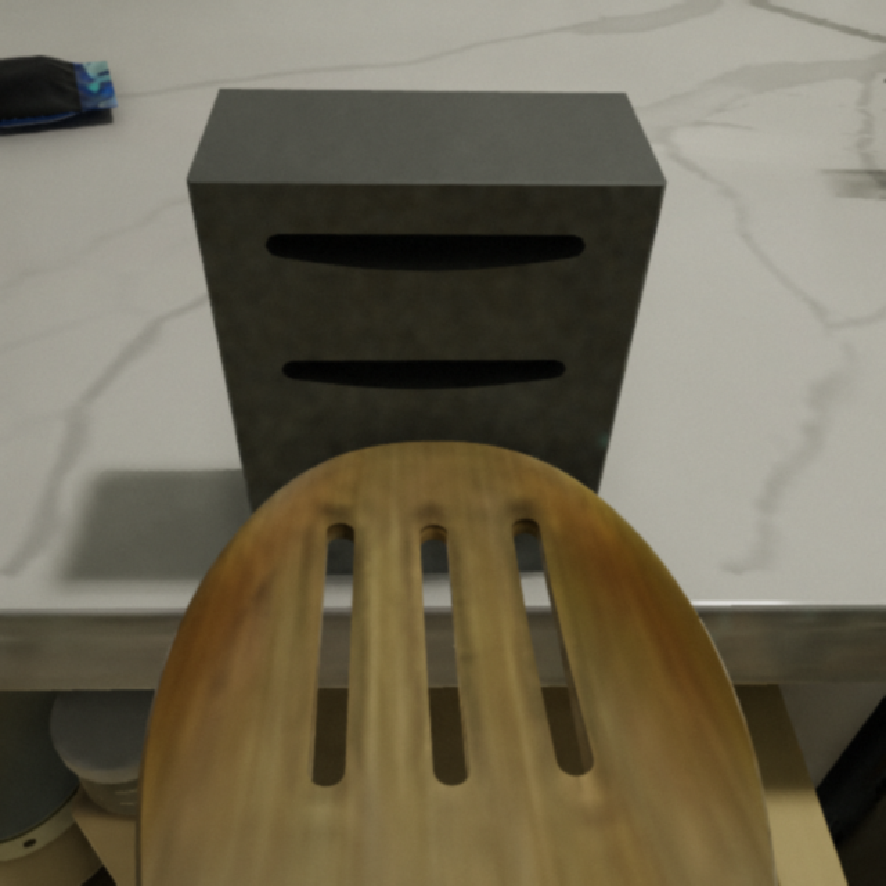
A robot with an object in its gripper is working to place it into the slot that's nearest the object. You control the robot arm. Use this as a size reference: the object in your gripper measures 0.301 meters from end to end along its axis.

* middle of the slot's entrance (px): (424, 375)
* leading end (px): (428, 444)
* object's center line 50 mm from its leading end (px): (448, 712)
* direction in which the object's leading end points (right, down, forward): [-0.06, -0.56, 0.83]
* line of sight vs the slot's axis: 40°
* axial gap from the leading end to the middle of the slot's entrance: 16.2 mm
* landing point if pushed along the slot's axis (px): (426, 376)
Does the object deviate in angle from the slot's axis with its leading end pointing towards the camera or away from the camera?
away
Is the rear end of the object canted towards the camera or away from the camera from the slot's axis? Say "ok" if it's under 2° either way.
towards
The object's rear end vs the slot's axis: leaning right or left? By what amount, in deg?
right, 1°
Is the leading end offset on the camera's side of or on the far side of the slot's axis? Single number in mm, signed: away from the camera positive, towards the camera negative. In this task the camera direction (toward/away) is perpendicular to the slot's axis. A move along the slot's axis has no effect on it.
0.3
